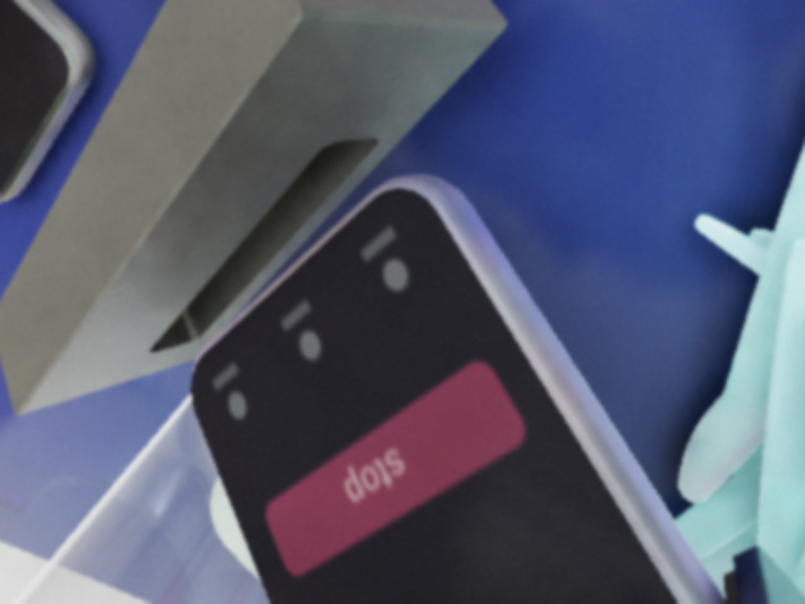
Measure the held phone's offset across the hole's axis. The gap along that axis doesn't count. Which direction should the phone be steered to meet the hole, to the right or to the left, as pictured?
It should be steered to the left.

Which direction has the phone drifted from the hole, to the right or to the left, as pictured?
It has drifted to the right.

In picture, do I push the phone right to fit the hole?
No

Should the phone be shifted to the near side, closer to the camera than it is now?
No
